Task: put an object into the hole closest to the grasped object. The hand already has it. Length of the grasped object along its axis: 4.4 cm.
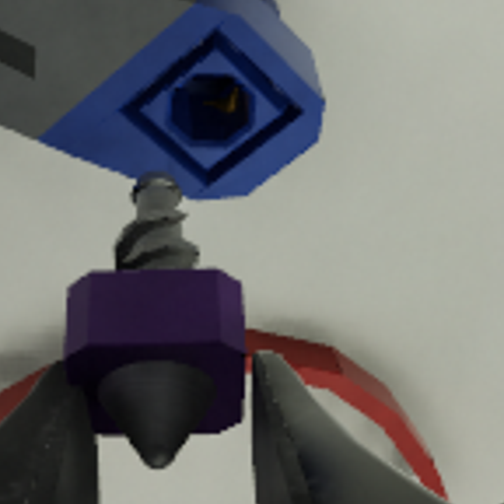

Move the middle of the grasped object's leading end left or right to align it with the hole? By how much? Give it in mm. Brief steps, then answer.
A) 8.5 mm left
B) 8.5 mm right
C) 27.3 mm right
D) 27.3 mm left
Leading end at (156, 181), hole at (210, 111)
Gap along the axis ≈ 18.2 mm
Pushed straight in, it lands at (154, 111)
Its miss has a component of 56.0 px left
Scale that way ≈ 6.61 px/mm
Offset = 56.0 / 6.61 = 8.5 mm
Answer: B

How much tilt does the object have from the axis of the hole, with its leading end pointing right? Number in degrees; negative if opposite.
+1

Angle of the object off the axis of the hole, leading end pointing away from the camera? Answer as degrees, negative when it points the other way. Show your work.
Leading end at (156, 181)
30 mm back along its center line: (157, 364)
If it were straight, that would be at (158, 330)
The difference has a component of 38.2 px farther from the camera
At about 6.02 px/mm, that's 38.2 / 6.02 = 6.3 mm
Its tail end leans asin(6.3 / 30) = 12° that way, so its leading end points closer to the camera
Answer: -12
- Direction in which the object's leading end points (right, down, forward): [0.01, -0.73, 0.68]
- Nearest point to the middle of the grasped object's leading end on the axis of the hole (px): (217, 181)
